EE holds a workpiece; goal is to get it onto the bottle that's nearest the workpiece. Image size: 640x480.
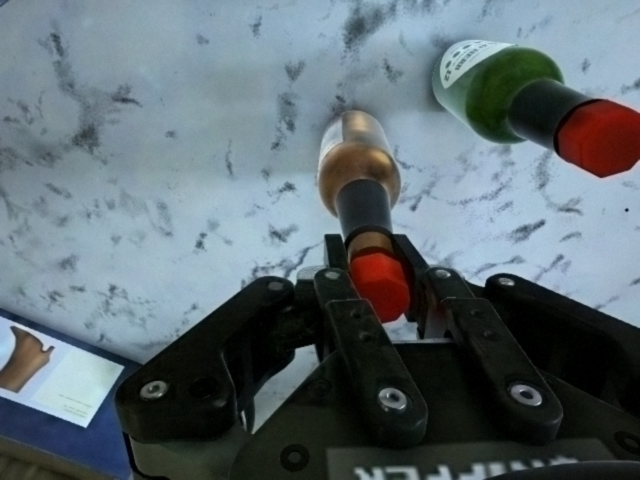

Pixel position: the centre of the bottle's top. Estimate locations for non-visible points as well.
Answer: [373, 266]
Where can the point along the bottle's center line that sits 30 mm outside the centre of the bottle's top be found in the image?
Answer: [380, 314]
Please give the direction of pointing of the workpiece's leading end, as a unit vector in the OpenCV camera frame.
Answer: [-0.07, -0.54, 0.84]
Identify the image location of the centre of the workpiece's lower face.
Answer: [372, 278]
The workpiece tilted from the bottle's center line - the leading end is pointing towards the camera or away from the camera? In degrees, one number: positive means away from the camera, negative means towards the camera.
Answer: -3.3
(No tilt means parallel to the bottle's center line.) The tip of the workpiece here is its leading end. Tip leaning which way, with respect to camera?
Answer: Toward the camera.
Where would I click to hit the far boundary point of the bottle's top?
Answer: [375, 285]
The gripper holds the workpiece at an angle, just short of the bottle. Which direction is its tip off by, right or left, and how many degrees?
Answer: Left, 5.5 degrees
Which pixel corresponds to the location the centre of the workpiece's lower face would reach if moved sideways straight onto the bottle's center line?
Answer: [375, 282]
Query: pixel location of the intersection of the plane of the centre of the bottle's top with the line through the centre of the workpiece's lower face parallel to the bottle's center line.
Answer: [370, 262]
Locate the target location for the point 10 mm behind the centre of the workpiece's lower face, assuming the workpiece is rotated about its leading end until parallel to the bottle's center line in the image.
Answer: [374, 294]
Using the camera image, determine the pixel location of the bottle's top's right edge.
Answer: [397, 263]
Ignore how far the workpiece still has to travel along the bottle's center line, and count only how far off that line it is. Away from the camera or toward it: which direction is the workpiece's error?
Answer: Toward the camera.
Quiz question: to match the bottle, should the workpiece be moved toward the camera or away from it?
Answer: Away from it
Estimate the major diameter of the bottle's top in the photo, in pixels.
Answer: 48
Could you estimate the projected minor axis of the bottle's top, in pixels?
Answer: 39
